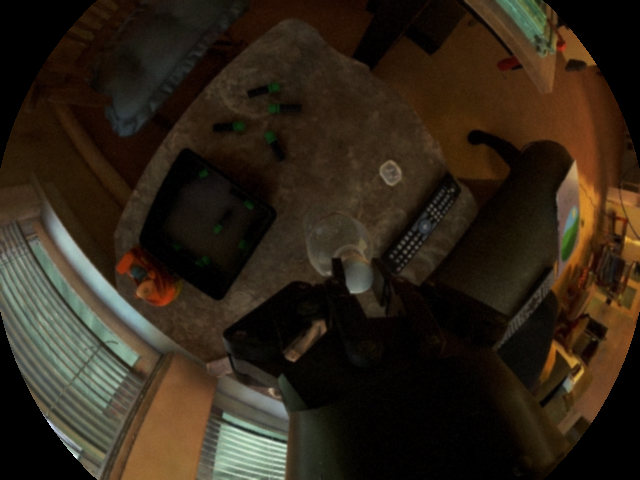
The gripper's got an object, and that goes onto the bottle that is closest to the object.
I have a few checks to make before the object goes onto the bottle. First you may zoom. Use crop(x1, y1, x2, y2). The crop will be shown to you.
crop(310, 220, 410, 320)
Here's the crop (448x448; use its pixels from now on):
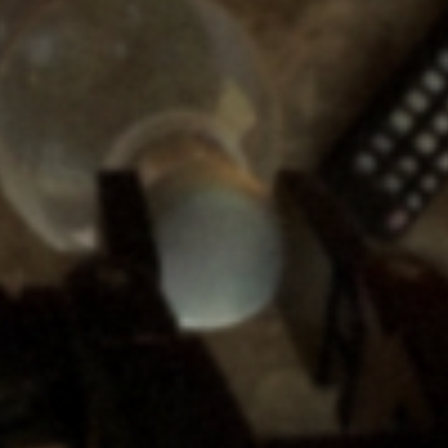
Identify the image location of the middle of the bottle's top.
[194, 211]
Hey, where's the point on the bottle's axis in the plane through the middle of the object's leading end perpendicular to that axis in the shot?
[198, 217]
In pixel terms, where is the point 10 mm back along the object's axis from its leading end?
[211, 257]
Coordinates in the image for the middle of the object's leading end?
[202, 235]
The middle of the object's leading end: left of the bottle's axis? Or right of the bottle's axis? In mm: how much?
1 mm right
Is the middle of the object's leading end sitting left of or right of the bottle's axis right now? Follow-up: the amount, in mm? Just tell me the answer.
1 mm right
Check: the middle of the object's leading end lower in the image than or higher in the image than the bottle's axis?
lower
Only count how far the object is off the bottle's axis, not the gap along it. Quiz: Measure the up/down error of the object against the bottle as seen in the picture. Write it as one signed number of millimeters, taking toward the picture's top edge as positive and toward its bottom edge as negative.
-3 mm
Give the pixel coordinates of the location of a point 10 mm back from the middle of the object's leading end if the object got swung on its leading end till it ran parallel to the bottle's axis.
[217, 259]
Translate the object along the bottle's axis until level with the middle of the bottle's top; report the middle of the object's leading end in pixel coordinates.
[197, 229]
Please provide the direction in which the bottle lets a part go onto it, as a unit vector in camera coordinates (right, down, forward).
[-0.11, -0.25, 0.96]
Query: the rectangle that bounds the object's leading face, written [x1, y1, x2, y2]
[124, 161, 278, 306]
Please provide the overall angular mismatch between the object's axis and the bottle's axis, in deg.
6
